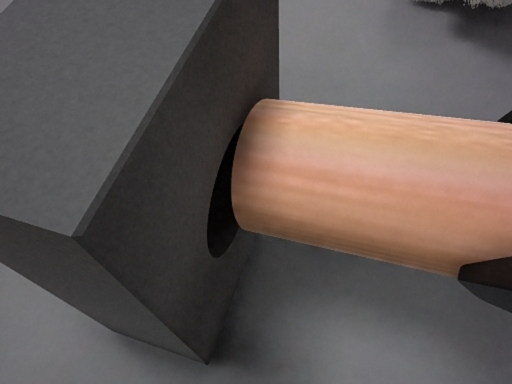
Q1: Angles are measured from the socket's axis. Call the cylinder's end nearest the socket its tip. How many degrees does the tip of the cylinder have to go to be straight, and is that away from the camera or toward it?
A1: 8°, toward the camera
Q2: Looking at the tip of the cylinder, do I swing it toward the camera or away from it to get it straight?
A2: Toward
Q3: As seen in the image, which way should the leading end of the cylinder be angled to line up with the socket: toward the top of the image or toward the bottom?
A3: top
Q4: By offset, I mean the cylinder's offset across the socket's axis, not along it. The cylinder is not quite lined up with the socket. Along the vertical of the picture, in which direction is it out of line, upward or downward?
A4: Upward
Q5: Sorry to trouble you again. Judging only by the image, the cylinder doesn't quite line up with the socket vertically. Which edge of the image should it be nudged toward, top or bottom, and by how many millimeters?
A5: Bottom, 9.7 mm
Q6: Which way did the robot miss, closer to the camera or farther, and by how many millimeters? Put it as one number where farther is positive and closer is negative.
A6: +6.3 mm
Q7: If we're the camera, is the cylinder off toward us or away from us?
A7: away from us
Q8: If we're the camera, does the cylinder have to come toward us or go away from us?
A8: toward us
